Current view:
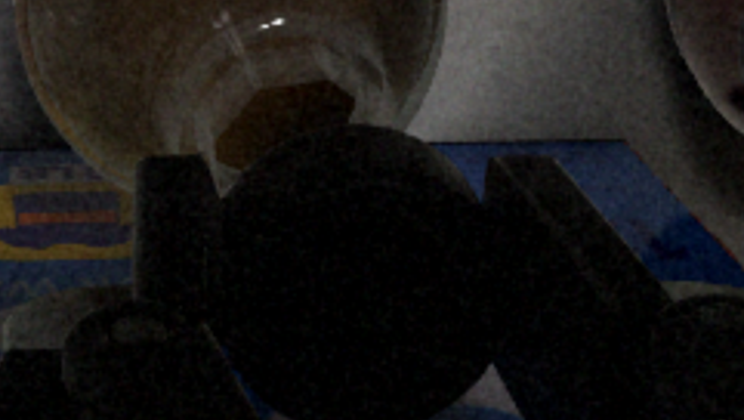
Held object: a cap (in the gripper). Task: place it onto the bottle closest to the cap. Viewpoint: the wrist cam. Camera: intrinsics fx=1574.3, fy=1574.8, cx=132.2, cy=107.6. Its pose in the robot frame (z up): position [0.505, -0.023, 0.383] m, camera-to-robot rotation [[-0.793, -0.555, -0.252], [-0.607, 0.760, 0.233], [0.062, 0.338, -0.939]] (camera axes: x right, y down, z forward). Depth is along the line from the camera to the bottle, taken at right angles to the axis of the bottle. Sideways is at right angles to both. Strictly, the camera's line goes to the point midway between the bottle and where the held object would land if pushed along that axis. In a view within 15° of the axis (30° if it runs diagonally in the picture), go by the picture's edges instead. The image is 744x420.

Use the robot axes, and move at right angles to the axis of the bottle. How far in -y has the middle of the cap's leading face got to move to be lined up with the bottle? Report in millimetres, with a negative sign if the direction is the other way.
0.8
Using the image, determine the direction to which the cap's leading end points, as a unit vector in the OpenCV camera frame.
[-0.05, -0.32, 0.95]
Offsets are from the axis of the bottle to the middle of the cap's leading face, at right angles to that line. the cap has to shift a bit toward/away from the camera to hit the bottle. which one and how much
toward, 2.2 mm
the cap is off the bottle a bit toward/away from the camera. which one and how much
away, 2.2 mm
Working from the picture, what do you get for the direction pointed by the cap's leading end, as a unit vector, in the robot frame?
[-0.02, 0.01, -1.00]
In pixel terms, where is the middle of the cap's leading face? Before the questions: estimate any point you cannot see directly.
(345, 256)
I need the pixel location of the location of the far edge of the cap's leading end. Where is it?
(396, 371)
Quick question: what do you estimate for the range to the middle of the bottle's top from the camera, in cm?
18.7 cm
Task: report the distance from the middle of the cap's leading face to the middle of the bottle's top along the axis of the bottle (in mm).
21.4 mm
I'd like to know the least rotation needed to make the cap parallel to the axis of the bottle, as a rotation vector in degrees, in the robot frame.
[-1, -1, 0]
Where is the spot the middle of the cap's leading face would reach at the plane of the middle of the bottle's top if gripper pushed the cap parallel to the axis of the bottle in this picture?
(311, 179)
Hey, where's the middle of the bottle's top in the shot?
(302, 164)
